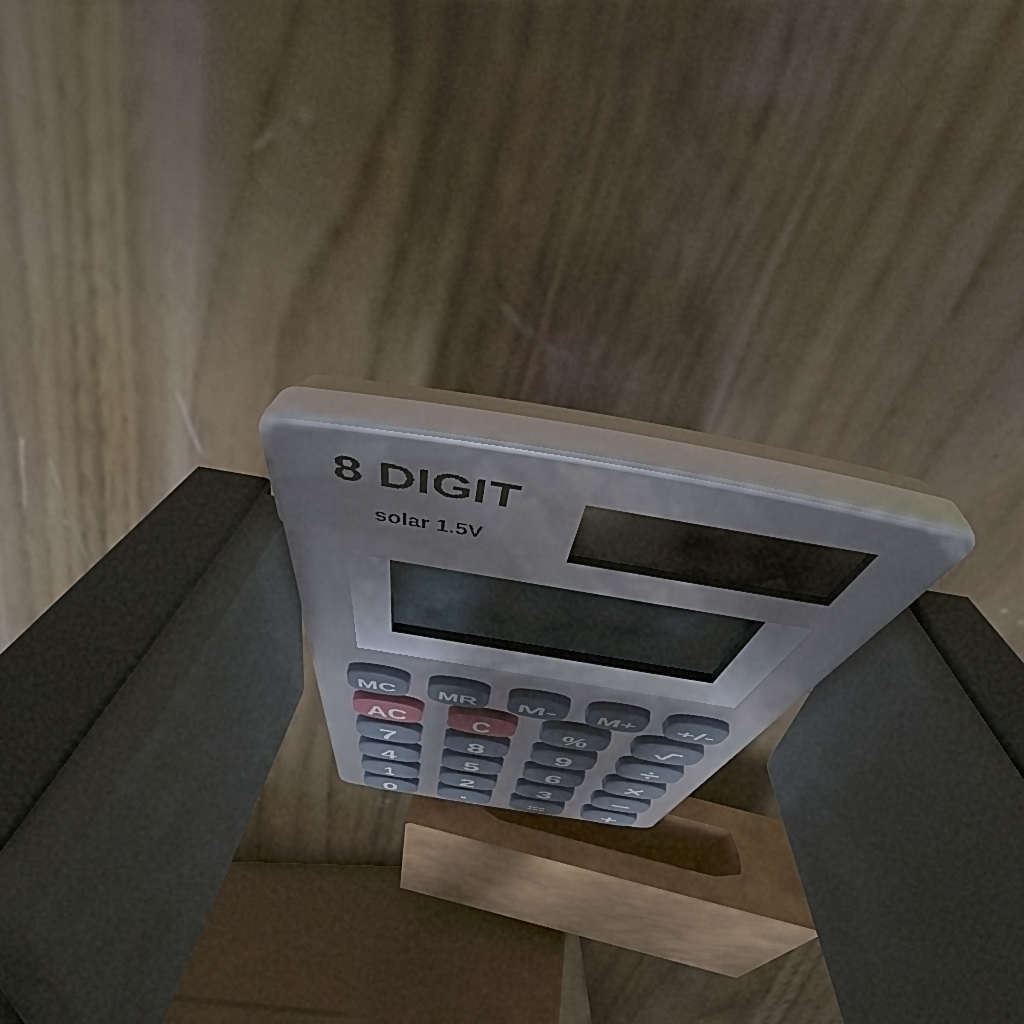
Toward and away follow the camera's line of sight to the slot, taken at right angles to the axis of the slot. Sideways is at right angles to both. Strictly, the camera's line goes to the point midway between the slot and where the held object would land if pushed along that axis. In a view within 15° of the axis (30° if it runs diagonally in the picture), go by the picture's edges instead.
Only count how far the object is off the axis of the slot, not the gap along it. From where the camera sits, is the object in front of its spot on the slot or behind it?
in front

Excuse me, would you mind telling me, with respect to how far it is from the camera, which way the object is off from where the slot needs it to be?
Too near the camera

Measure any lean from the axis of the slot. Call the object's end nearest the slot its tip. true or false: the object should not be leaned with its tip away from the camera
true

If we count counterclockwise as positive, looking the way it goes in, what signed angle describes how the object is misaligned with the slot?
6°

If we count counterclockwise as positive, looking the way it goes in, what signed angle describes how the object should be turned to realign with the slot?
-6°

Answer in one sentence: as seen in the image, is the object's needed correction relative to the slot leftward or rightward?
Its needed correction is rightward.
